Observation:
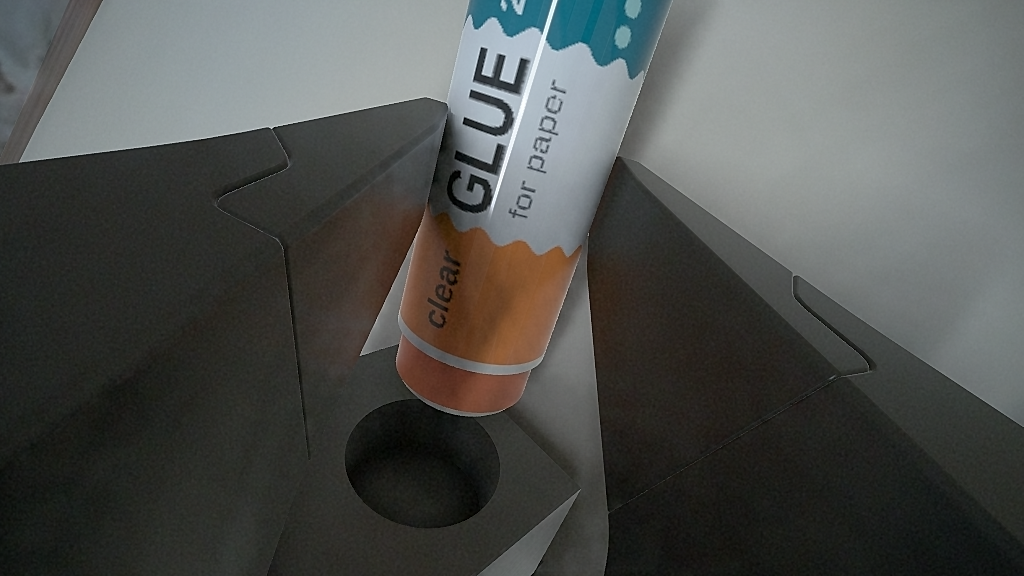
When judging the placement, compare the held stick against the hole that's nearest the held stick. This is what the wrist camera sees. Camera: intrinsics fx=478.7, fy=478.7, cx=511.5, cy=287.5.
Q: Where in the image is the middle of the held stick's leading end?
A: (458, 380)

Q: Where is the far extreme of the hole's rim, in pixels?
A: (442, 402)

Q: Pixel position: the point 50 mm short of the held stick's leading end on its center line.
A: (533, 125)

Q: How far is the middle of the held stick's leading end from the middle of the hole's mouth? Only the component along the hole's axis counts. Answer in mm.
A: 11.2 mm

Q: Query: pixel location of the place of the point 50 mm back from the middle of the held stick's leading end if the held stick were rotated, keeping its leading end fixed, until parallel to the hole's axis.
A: (537, 131)

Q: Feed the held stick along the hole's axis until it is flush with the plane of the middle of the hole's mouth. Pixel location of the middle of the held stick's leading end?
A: (446, 419)

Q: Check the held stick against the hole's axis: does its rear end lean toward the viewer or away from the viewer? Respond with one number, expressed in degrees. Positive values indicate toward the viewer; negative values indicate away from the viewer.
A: -8

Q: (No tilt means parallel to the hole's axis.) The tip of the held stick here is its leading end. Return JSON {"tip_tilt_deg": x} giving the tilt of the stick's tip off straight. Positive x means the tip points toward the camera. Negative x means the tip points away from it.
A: {"tip_tilt_deg": 8}

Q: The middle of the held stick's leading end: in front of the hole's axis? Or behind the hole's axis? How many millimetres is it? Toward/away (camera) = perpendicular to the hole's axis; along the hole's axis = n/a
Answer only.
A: behind, 10.1 mm
